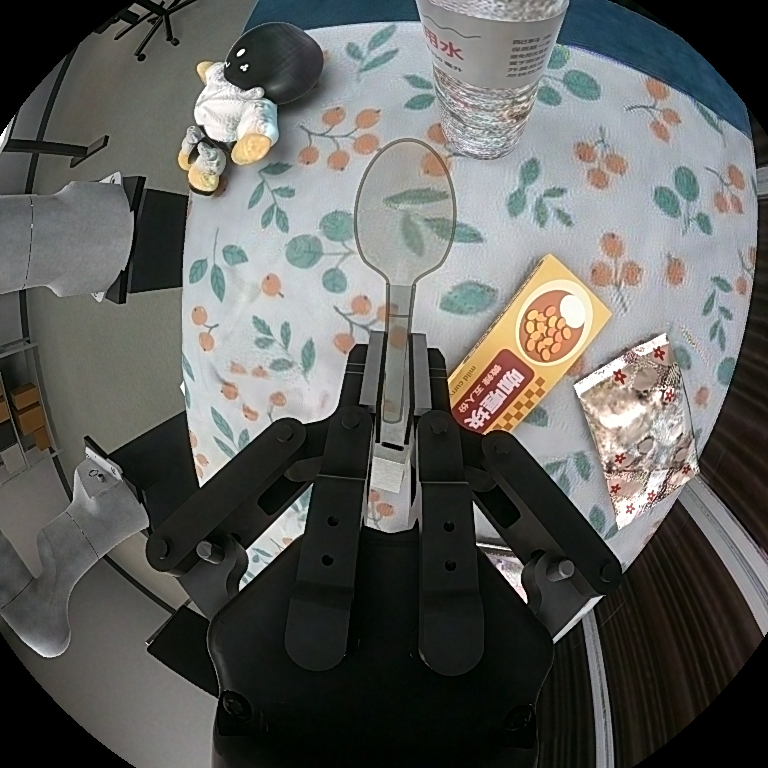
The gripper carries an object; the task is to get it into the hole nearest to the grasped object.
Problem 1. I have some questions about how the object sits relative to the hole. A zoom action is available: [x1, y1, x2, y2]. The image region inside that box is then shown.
[340, 360, 460, 480]
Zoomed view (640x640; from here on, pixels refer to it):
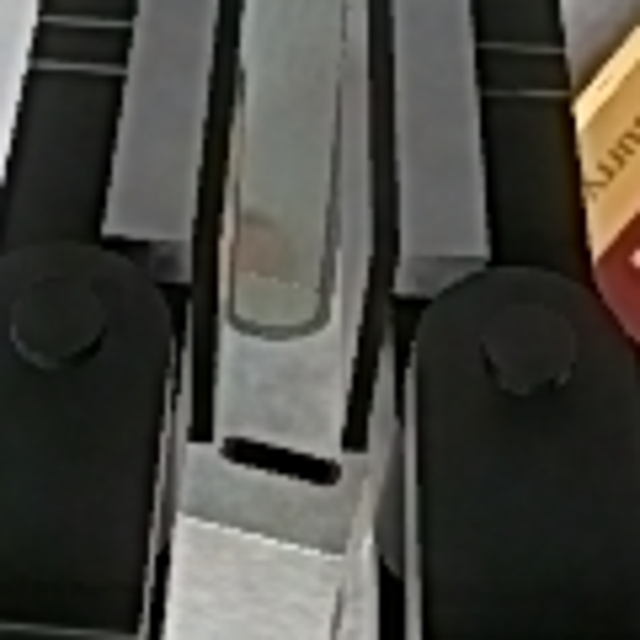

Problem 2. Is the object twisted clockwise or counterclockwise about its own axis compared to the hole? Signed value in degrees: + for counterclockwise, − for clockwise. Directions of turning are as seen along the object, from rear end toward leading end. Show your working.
Across its leading end, its midline runs from (234, 334) to (312, 338)
Matched to the hole, that would run from (235, 326) to (311, 346)
So it's rolled about 13° counterclockwise
Final answer: 13

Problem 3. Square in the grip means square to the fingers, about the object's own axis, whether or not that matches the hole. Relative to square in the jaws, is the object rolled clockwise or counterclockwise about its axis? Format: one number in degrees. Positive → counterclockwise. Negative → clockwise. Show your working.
Across its leading end, its midline runs from (234, 334) to (312, 338)
Square in the fingers, that would run from (234, 334) to (312, 338)
So it's rolled about 0°
Final answer: 0

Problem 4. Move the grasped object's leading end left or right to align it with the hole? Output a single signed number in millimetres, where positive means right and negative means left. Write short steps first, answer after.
Leading end at (273, 336), hole at (280, 461)
Gap along the axis ≈ 29.3 mm
Pushed straight in, it lands at (261, 474)
Its miss has a component of 18.2 px left
Scale that way ≈ 8.76 px/mm
Offset = 18.2 / 8.76 = 2.1 mm
Final answer: 2.1

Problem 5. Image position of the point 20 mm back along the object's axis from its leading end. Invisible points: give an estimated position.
(282, 220)

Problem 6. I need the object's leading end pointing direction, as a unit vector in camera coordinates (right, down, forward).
[-0.02, 0.62, 0.79]

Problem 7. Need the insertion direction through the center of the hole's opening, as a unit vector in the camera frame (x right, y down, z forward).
[-0.03, 0.64, 0.77]

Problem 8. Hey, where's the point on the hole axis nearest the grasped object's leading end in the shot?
(296, 322)

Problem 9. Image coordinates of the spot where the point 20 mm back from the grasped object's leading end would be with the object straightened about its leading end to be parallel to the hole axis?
(284, 216)
